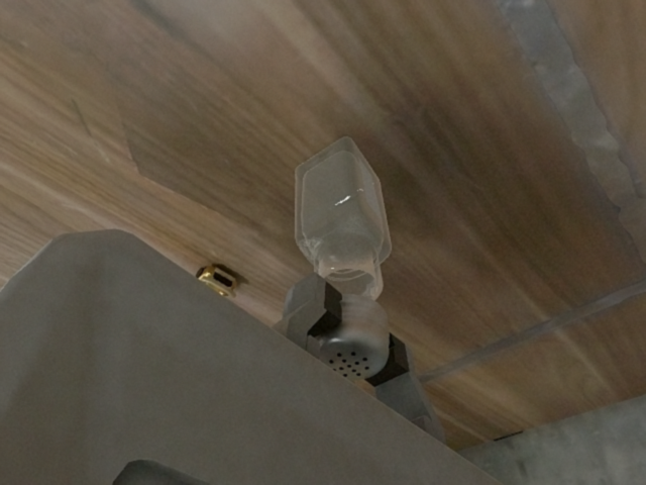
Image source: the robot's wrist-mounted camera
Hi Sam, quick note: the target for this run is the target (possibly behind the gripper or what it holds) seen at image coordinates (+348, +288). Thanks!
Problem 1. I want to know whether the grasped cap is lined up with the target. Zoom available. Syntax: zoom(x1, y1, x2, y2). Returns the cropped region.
zoom(240, 240, 440, 440)
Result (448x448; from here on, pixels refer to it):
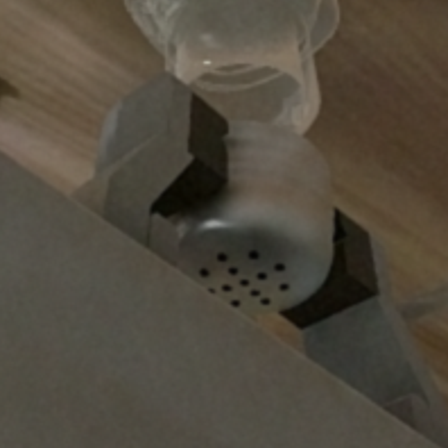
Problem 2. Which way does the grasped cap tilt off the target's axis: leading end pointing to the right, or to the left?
Right
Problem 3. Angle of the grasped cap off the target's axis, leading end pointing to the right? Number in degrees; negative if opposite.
4
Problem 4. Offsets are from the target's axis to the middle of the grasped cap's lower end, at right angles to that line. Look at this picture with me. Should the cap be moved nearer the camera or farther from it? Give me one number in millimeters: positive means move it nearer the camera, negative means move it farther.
+11.0 mm
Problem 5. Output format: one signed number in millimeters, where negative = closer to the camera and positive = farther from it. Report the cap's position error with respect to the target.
11.0
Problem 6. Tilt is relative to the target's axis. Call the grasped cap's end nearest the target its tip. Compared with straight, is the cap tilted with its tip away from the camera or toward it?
It's tilted with its tip away from the camera.
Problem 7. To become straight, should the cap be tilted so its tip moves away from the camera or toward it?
It should be tilted so its tip moves toward the camera.
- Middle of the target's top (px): [242, 108]
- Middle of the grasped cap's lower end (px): [245, 182]
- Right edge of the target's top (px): [321, 101]
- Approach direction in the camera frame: [-0.02, -0.67, 0.75]
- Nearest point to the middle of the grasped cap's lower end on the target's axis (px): [246, 146]
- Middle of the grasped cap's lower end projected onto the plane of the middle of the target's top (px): [242, 144]
